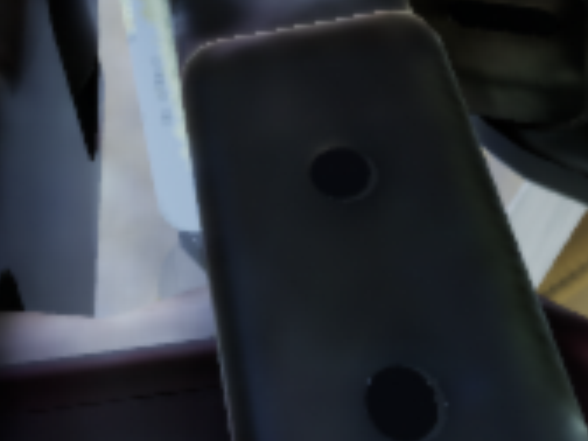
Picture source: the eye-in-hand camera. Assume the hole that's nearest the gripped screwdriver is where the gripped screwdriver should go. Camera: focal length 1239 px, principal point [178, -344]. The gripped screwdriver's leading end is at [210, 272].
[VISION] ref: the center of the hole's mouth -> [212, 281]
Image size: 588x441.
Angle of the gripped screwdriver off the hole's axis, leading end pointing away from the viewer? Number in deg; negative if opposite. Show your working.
If it were straight, the gripped screwdriver would be seen about 28° from end-on
It's seen about 38° from end-on
Its back end leans 38 - 28 = 10° away from the viewer, so its leading end points toward the viewer
Answer: -10
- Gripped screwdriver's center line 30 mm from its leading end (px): [180, 89]
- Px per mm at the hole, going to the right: 8.0
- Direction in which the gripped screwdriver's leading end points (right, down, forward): [0.12, 0.89, 0.43]
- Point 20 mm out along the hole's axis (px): [197, 193]
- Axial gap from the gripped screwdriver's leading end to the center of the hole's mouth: 4.2 mm
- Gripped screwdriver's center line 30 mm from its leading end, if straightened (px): [185, 129]
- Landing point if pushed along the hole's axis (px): [213, 289]
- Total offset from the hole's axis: 1.0 mm
